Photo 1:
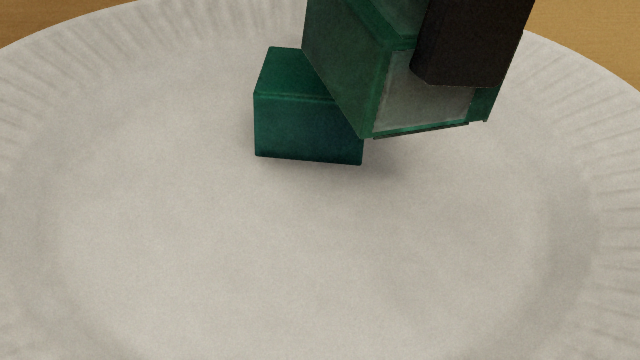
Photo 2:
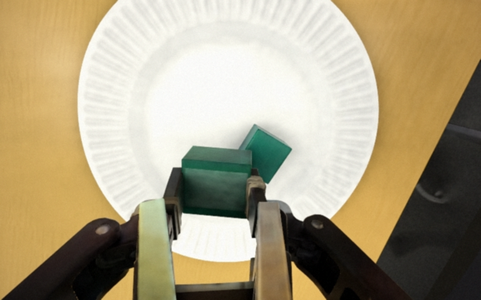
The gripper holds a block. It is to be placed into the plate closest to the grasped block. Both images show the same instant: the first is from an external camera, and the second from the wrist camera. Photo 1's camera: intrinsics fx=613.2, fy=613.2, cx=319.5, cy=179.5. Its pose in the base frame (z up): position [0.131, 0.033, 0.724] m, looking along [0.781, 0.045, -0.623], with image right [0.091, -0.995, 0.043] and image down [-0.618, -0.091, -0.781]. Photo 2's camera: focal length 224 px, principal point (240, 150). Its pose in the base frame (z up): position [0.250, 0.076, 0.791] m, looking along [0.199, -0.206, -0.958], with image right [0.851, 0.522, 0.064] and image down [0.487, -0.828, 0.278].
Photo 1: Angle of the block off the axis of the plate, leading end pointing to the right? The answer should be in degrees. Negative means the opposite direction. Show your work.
Leading end at (390, 86)
20 mm back along its center line: (407, 19)
If it were straight, that would be at (399, 15)
The difference has a component of 8.2 px to the right
At about 4.06 px/mm, that's 8.2 / 4.06 = 2.0 mm
Its back end leans asin(2.0 / 20) = 6° that way, so its leading end points to the left
Final answer: -6

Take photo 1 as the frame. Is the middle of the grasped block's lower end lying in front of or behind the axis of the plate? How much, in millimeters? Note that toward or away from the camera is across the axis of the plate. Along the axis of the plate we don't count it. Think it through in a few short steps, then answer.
Photo 1: leading end at (390, 86), plate at (303, 164)
Photo 2: leading end at (221, 172), plate at (228, 134)
Let g be the gap along the axis, d the offset away from photo 1's camera, and s the offset to the right in photo 1
s ≈ 22.2 mm
In photo 1 it looks 21.8 mm out along the axis: 0.8 g + 0.6 d - 0.05 s = 21.8
In photo 2 it looks -6.9 mm across the axis (right is positive): 0.83 d - 0.55 s = -6.9
Solving: g = 23.8 mm, d = 6.4 mm
Final answer: behind, 6.4 mm

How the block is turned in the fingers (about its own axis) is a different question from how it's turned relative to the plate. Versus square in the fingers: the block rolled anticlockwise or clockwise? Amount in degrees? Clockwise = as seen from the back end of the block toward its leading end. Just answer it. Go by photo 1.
clockwise, 1°

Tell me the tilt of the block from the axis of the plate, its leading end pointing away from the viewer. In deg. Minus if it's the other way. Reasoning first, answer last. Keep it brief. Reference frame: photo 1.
If it were straight, the block would be seen about 61° from end-on
It's seen about 57° from end-on
Its back end leans 61 - 57 = 4° toward the viewer, so its leading end points away from the viewer
Final answer: 4

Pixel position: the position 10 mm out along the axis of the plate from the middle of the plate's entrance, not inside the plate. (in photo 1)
(304, 135)

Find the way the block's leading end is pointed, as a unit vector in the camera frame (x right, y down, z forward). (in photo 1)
[-0.14, 0.72, 0.68]

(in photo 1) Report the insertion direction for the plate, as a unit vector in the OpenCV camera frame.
[-0.04, 0.78, 0.62]

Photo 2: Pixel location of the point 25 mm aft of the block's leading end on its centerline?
(215, 189)

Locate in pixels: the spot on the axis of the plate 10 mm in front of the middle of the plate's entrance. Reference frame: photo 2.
(228, 136)

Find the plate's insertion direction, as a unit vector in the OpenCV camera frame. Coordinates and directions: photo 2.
[-0.06, -0.28, 0.96]

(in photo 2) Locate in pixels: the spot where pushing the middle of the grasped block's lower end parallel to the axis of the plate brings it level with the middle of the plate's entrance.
(221, 161)

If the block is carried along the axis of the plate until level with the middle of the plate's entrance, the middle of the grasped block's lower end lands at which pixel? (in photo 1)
(380, 157)

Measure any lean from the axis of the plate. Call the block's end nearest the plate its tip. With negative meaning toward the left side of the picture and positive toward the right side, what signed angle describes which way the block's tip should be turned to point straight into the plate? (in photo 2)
-7°

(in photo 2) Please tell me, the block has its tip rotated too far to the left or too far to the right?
Too far to the right.

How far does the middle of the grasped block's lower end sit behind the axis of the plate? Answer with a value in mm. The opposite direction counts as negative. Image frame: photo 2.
22.5

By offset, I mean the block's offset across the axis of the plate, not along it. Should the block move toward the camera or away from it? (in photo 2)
toward
